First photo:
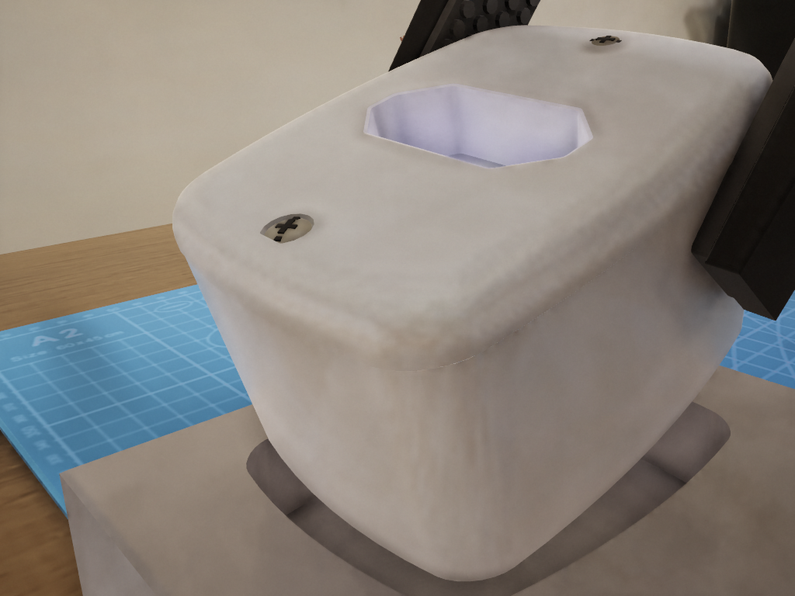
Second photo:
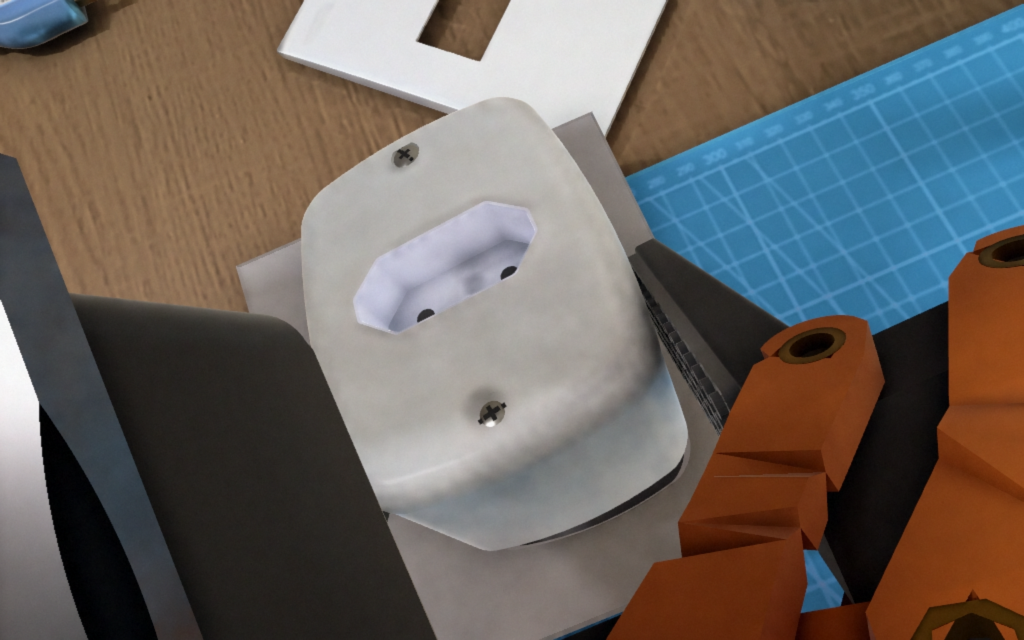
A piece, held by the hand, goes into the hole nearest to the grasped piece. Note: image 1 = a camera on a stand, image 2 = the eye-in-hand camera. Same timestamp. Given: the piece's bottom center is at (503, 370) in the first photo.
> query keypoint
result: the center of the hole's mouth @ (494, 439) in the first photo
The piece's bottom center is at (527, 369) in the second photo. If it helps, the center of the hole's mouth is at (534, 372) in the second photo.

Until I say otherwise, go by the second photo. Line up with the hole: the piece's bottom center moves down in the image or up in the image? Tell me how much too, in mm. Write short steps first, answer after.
Bottom at (527, 369), hole at (534, 372)
Gap along the axis ≈ 13.5 mm
Pushed straight in, it lands at (534, 378)
Its miss has a component of 6.2 px down in the image
Scale that way ≈ 3.81 px/mm
Offset = 6.2 / 3.81 = 1.6 mm
=> up, 1.6 mm
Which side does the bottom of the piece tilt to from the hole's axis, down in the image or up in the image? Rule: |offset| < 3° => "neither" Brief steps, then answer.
Bottom at (527, 369)
30 mm back along its center line: (478, 310)
If it were straight, that would be at (508, 342)
The difference has a component of 35.0 px up in the image
At about 4.79 px/mm, that's 35.0 / 4.79 = 7.3 mm
Its rear end leans asin(7.3 / 30) = 14° that way, so its bottom points down in the image
=> down
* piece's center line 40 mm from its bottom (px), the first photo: (475, 167)
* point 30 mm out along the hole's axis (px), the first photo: (497, 282)
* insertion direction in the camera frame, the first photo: [0.02, 0.94, 0.33]
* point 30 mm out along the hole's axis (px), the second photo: (518, 348)
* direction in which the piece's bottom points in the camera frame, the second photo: [0.35, 0.46, 0.81]
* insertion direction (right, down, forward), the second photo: [0.15, 0.25, 0.96]
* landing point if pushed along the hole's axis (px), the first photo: (502, 437)
